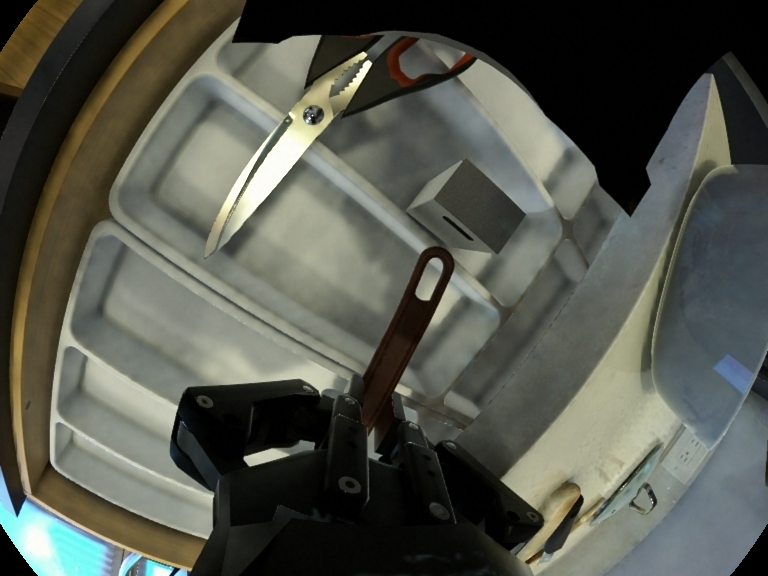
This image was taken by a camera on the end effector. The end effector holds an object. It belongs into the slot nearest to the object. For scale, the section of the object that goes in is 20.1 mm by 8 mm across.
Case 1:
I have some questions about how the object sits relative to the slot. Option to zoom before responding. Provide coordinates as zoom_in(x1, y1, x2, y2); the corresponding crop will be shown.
zoom_in(270, 150, 500, 380)
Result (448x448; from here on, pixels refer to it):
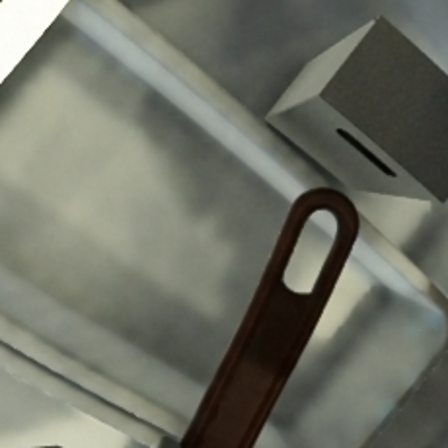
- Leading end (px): (338, 190)
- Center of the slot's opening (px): (366, 153)
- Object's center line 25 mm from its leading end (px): (299, 274)
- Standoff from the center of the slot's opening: 14 mm
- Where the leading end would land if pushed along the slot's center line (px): (368, 149)
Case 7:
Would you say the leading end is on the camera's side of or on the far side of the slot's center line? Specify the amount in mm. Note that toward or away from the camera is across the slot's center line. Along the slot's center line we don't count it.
Hard to tell from this view: somewhere between 9 mm to the camera's side and 2 mm to the far side. I'd look again from closer, or from another side.
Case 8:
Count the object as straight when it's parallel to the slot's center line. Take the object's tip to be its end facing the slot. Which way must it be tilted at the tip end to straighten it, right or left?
right
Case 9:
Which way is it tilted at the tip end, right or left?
left
